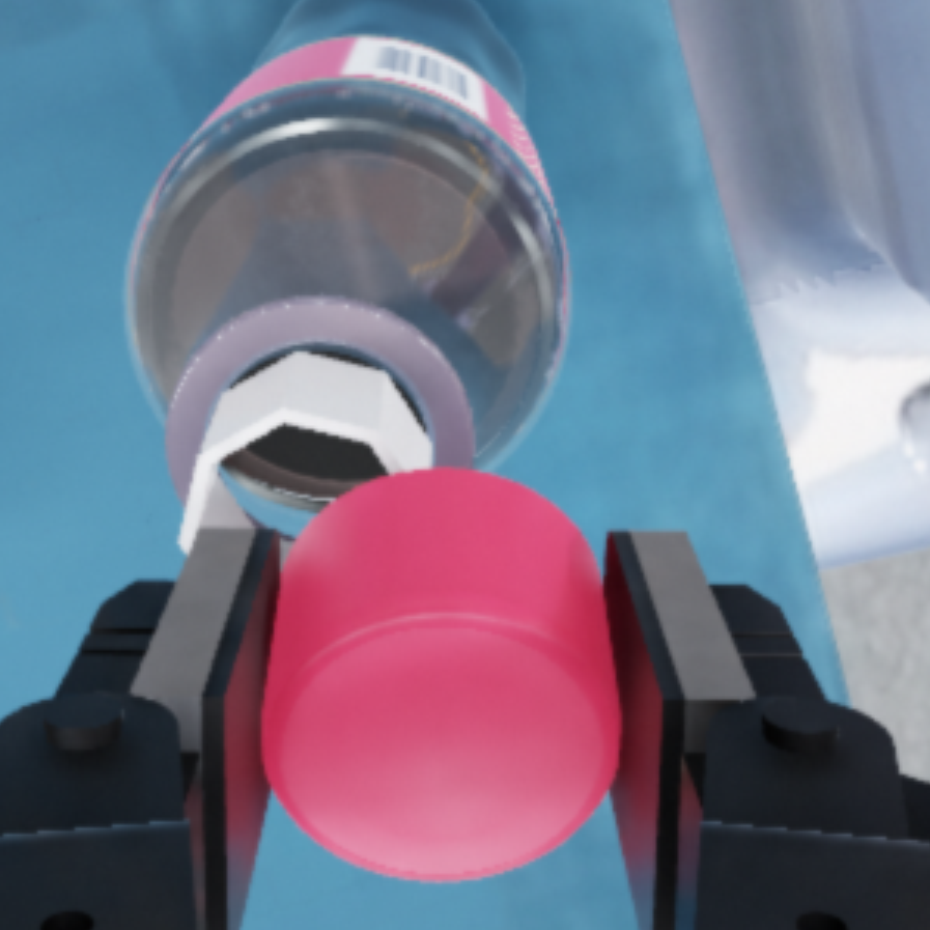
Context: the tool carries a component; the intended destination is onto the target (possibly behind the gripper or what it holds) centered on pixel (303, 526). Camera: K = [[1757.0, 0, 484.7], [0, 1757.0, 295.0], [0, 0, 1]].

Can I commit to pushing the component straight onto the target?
Not yet. Tilt the component's back end 9.8° towards the camera, pivoting on its leading end. Shift the component 14 mm left. Then guide it straight on.
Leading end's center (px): (441, 606)
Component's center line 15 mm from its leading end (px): (441, 713)
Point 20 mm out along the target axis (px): (284, 620)
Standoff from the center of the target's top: 12 mm
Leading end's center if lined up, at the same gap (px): (292, 582)
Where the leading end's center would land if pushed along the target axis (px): (442, 548)
